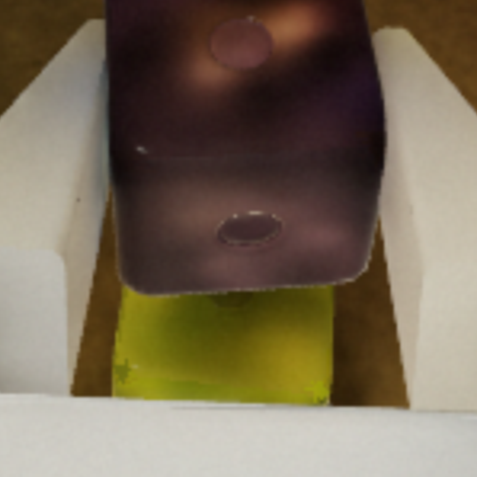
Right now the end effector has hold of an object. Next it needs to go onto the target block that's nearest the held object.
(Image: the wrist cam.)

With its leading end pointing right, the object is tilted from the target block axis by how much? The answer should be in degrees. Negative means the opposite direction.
1.1
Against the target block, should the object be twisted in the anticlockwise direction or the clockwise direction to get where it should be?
clockwise
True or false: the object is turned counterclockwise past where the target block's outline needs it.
True
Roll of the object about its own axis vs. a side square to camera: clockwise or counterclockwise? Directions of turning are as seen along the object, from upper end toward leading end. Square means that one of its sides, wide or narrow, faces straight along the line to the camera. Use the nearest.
counterclockwise
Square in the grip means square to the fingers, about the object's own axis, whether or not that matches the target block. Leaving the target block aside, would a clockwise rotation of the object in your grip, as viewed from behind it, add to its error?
No
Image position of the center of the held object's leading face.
(233, 192)
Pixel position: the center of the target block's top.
(227, 284)
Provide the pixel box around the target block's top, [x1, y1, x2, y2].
[113, 188, 331, 390]
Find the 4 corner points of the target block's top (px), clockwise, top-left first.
(139, 188), (331, 206), (325, 390), (113, 370)
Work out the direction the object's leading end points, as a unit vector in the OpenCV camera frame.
[-0.01, 0.67, 0.74]
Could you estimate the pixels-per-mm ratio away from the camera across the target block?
5.4
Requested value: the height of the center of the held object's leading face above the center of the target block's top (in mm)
28.0 mm
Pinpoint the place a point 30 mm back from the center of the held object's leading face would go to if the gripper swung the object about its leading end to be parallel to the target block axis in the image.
(244, 70)
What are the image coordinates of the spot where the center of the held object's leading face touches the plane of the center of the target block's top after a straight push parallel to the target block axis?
(226, 283)
